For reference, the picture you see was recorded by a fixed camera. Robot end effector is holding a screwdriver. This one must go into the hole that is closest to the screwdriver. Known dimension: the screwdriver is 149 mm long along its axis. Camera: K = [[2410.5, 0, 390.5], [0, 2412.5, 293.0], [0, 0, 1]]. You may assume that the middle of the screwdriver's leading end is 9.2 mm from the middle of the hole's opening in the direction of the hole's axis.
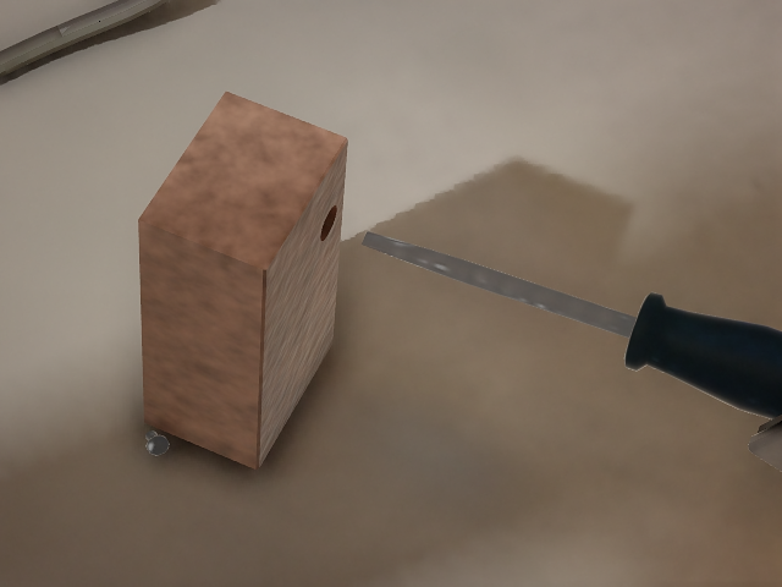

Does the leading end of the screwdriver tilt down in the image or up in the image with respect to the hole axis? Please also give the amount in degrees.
Down, 3 degrees
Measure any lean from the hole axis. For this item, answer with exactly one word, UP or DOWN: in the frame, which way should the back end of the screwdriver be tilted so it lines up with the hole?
DOWN
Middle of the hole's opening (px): (328, 223)
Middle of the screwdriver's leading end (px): (364, 237)
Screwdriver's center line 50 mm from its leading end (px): (570, 307)
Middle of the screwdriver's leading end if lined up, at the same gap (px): (364, 237)
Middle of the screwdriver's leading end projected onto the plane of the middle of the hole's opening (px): (328, 223)
